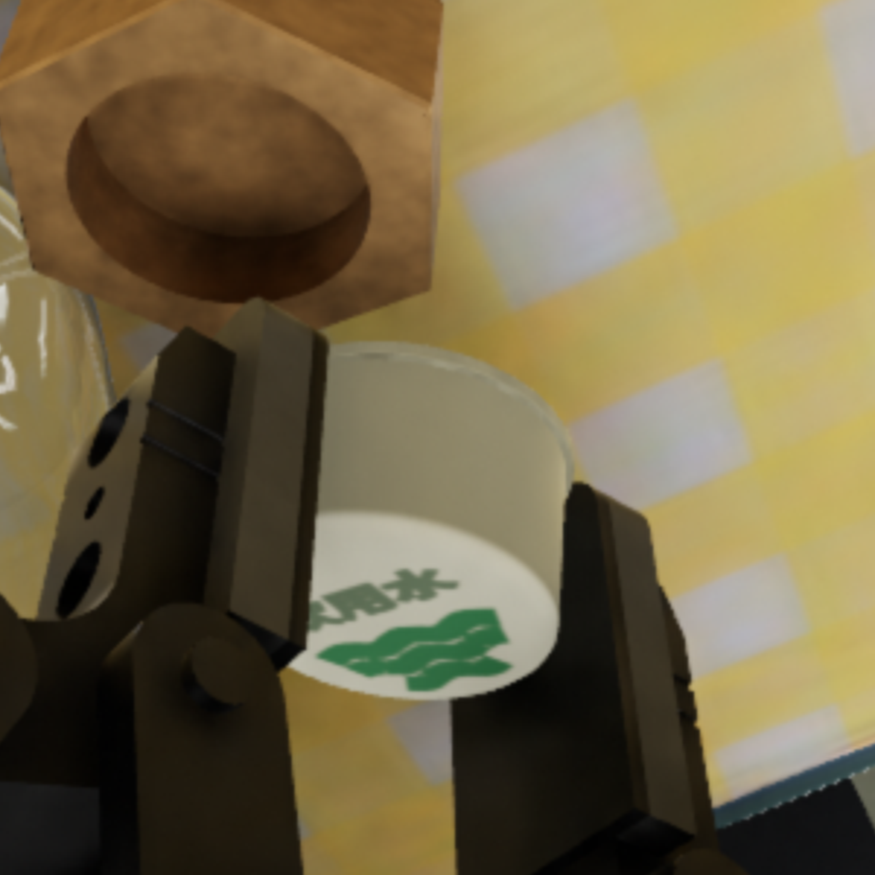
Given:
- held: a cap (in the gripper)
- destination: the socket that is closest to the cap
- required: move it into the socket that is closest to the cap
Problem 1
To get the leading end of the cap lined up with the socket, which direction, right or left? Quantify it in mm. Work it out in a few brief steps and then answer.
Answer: Leading end at (404, 447), socket at (217, 196)
Gap along the axis ≈ 31.1 mm
Pushed straight in, it lands at (429, 218)
Its miss has a component of 213.0 px right
Scale that way ≈ 9.51 px/mm
Offset = 213.0 / 9.51 = 22.4 mm
Final answer: 22.4 mm left

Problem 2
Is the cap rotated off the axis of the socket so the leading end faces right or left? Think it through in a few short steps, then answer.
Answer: Leading end at (404, 447)
10 mm back along its center line: (390, 537)
If it were straight, that would be at (395, 534)
The difference has a component of 4.0 px left
At about 11.16 px/mm, that's 4.0 / 11.16 = 0.4 mm
Its back end leans asin(0.4 / 10) = 2° that way, so its leading end points right
Final answer: right

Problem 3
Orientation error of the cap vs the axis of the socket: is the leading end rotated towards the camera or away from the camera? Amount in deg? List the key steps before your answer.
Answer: If it were straight, the cap would be seen about 51° from end-on
It's seen about 55° from end-on
Its back end leans 55 - 51 = 4° away from the camera, so its leading end points towards the camera
Final answer: 4 deg towards
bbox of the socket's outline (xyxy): [66, 73, 370, 303]
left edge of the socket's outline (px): (65, 170)
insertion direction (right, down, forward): [0.12, -0.76, 0.64]
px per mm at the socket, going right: 9.5
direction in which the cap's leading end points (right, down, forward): [0.16, -0.80, 0.58]
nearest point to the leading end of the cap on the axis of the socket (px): (166, 421)
